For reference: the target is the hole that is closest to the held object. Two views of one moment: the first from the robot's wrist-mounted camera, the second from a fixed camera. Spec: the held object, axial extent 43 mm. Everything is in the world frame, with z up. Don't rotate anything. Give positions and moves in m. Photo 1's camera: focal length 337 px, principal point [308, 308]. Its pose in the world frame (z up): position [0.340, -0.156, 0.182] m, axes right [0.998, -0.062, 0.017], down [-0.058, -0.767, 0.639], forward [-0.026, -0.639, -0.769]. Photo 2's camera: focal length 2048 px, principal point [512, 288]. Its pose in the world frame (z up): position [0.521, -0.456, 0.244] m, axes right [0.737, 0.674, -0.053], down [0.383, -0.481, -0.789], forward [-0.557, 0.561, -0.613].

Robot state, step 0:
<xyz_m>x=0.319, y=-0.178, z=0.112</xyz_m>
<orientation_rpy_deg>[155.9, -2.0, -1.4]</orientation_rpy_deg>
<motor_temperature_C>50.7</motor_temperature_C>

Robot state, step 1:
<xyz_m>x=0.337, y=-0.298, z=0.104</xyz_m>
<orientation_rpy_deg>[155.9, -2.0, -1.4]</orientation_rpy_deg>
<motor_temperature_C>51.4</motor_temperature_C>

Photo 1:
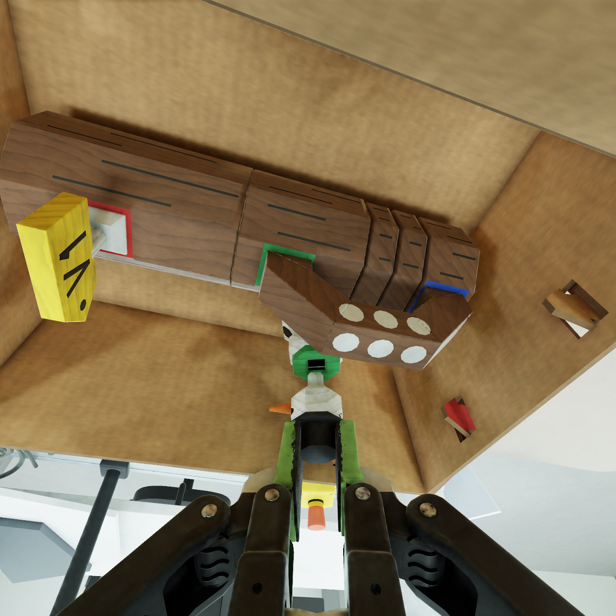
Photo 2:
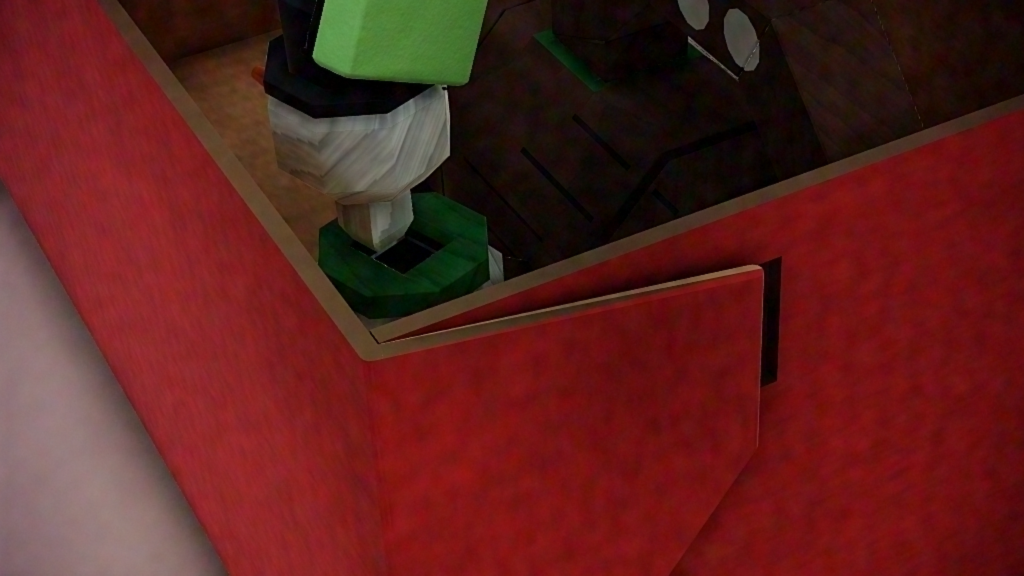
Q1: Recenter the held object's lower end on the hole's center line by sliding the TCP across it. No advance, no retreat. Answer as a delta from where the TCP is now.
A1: x=0.001, y=0.004, z=0.000
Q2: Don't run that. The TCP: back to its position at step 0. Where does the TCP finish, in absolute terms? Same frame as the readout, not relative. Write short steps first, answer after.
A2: Now at x=0.337, y=-0.298, z=0.104
Move by x=-0.018, y=0.120, z=0.008
x: 0.337 - 0.018 = 0.319
y: -0.298 + 0.120 = -0.178
z: 0.104 + 0.008 = 0.112
Answer: x=0.319, y=-0.178, z=0.112
